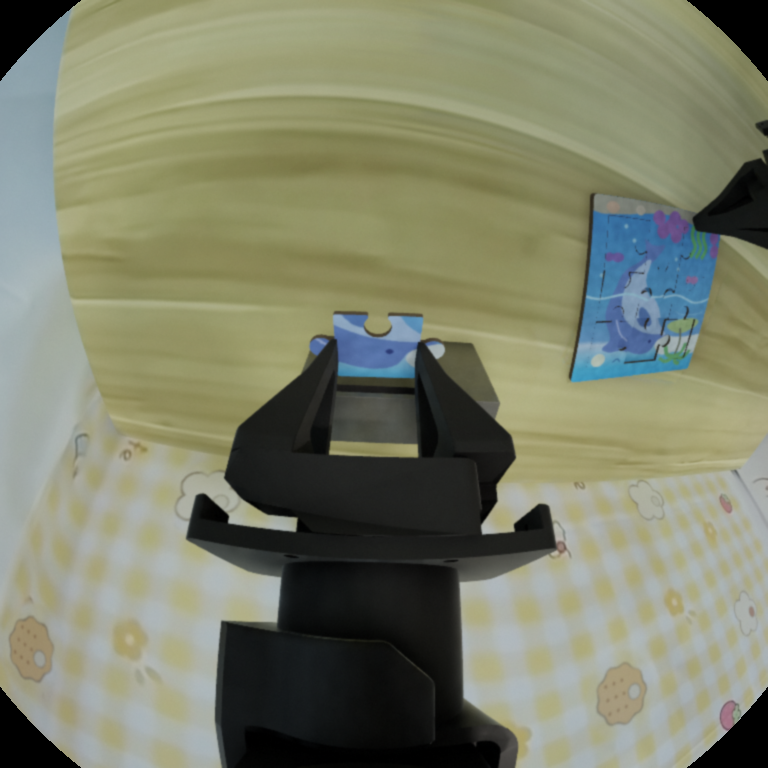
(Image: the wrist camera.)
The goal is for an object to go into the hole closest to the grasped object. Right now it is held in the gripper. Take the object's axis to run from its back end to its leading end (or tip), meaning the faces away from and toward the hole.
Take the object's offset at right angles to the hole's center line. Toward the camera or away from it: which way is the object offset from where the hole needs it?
Away
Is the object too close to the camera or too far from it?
Too far
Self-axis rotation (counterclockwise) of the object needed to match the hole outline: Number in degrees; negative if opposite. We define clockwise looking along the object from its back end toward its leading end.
0
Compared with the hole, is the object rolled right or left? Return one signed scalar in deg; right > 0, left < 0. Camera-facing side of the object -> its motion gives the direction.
0
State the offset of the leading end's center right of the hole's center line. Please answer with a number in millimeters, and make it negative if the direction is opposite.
-3.6
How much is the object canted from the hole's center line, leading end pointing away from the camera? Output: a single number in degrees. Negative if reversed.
14
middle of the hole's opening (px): (382, 389)
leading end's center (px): (376, 375)
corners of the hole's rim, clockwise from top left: (319, 383), (444, 389), (446, 395), (317, 390)
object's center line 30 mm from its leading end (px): (377, 330)
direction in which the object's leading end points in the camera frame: [-0.04, 0.67, 0.75]
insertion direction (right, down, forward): [-0.05, 0.82, 0.56]
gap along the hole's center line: 7.8 mm
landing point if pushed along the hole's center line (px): (375, 387)
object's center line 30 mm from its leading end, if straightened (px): (378, 322)
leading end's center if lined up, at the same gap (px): (383, 377)
